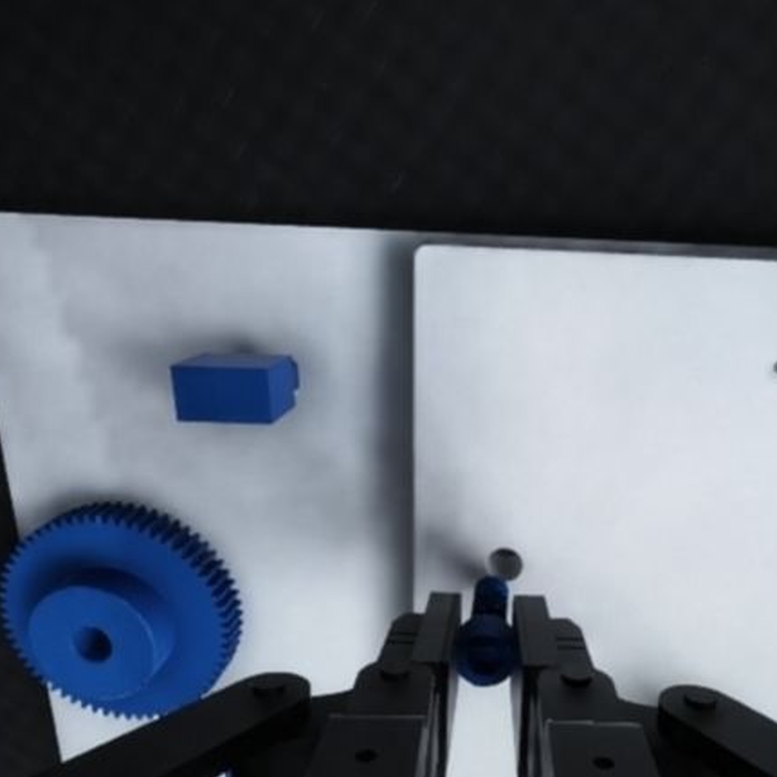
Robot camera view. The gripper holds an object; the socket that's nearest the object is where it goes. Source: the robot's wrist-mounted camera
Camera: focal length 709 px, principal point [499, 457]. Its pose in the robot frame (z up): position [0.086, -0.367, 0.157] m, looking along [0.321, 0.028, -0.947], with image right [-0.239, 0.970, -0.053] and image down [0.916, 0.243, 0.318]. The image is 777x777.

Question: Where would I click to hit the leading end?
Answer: [491, 590]
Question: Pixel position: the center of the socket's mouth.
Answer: [504, 565]
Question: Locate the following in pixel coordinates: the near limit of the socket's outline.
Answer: [506, 548]
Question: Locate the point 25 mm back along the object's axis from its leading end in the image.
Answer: [485, 652]
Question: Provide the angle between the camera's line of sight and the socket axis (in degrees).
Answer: 27 deg
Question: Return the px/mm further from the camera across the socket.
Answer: 3.6
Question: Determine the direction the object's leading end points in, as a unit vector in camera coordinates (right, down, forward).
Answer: [0.04, -0.34, 0.94]
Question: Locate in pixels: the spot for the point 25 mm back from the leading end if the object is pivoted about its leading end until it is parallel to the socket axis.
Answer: [484, 649]
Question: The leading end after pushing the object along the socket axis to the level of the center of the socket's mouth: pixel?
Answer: [492, 579]
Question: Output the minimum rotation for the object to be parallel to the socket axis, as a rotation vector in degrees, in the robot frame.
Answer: [1, -1, 0]
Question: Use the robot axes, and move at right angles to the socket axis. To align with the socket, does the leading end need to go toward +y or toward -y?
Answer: +y
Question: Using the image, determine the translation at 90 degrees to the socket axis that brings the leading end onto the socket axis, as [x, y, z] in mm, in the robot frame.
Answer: [-4.7, 1.7, 0.0]
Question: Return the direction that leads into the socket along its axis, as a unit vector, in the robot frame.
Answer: [0.00, 0.00, -1.00]
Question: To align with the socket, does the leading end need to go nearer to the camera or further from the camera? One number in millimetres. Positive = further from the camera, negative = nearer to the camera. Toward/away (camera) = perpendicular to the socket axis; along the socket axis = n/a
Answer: -4.4
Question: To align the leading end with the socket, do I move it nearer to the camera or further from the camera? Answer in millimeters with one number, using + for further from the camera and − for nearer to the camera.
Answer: -4.4
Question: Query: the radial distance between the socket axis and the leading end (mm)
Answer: 5.0 mm
